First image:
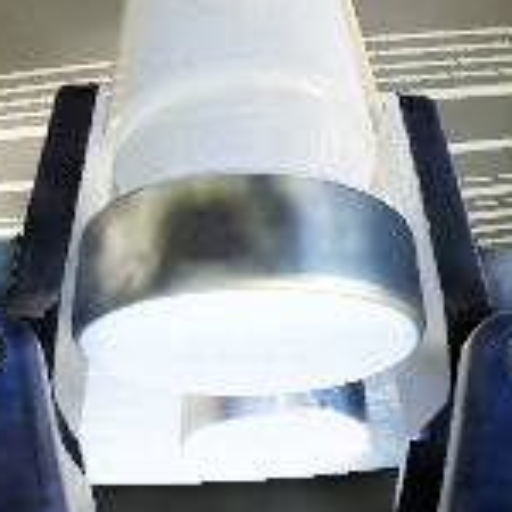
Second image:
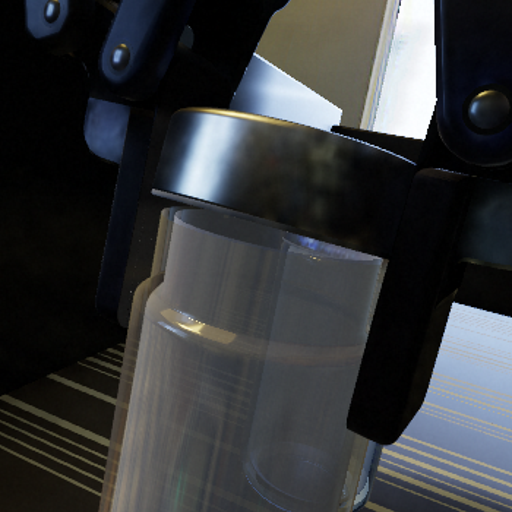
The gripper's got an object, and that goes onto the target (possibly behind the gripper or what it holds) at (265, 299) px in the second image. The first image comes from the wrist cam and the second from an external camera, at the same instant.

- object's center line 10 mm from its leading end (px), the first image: (248, 328)
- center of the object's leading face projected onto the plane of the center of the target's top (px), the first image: (243, 187)

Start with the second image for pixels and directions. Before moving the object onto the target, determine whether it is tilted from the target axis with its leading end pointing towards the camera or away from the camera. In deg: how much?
towards, 7.7°

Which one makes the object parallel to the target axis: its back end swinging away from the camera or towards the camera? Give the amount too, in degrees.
towards, 7.7°

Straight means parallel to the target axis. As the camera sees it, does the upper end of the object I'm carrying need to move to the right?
No
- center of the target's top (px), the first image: (246, 187)
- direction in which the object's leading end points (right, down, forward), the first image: [-0.01, -0.83, 0.56]

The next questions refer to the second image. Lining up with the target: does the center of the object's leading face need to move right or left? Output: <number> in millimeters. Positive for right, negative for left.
0
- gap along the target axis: 12 mm
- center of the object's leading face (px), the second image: (281, 230)
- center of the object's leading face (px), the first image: (246, 257)
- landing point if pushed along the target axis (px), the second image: (267, 300)
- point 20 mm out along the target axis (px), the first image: (252, 307)

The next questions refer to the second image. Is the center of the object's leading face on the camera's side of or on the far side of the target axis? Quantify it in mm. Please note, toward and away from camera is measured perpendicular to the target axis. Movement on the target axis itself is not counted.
0 mm

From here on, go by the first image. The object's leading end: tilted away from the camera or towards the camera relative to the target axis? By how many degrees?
towards, 8.7°

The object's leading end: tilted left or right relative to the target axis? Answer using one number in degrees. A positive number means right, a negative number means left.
1.3
